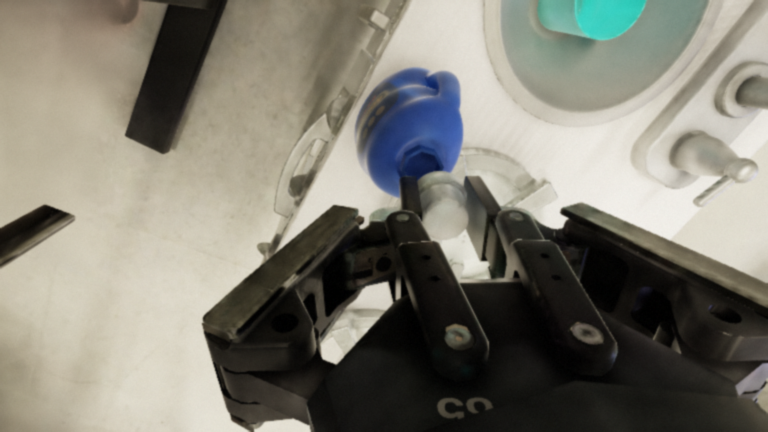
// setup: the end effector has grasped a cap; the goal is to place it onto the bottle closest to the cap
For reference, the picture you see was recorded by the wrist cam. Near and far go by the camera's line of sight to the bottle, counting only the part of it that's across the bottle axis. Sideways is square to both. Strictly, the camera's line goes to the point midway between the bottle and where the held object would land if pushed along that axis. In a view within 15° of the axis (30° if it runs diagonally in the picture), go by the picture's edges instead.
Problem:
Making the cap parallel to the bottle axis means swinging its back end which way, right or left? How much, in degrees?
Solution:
Right, 6°
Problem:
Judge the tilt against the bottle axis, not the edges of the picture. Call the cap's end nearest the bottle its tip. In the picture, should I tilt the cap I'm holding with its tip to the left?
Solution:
Yes
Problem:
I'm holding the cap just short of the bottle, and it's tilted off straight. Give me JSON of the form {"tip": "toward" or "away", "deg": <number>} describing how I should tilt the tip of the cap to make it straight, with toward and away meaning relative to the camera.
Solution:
{"tip": "away", "deg": 3}
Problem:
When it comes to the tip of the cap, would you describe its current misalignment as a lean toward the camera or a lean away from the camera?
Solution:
Toward
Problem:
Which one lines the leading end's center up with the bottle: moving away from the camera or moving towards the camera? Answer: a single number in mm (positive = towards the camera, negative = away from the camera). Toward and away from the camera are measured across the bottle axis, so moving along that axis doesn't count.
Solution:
13
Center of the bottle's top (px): (422,169)
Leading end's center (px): (437,194)
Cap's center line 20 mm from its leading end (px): (444,217)
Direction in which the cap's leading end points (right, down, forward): [-0.02, -0.52, 0.85]
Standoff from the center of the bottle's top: 5 mm
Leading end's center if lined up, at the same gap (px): (424,173)
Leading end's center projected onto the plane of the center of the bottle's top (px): (435,190)
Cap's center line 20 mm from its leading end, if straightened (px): (447,213)
